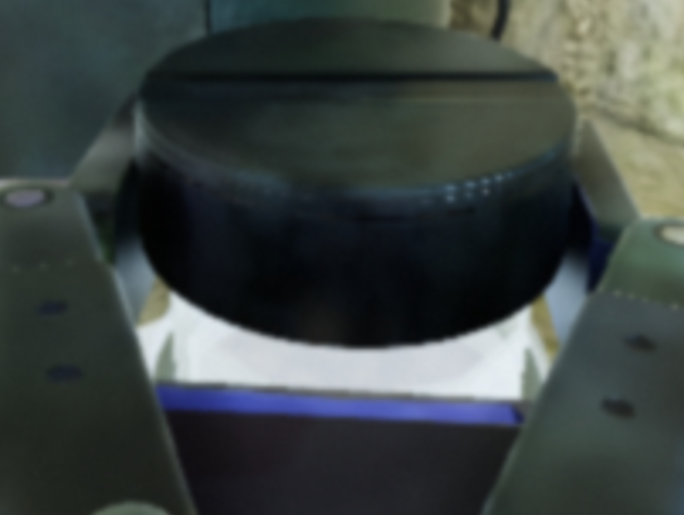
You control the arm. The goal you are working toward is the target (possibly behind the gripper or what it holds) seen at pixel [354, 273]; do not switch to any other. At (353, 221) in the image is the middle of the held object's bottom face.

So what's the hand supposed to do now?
Swing the held object's upper end 4.7° toward the camera, pivoting on its leading end. Then push it straight on.
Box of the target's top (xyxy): [169, 177, 533, 406]
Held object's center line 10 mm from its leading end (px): (356, 153)
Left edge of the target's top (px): (172, 263)
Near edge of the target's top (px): (347, 406)
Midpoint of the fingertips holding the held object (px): (356, 162)
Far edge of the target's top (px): (358, 175)
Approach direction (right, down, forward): [-0.04, 0.90, 0.43]
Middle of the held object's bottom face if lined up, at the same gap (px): (356, 222)
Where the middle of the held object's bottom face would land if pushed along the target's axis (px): (350, 272)
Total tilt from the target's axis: 4.7°
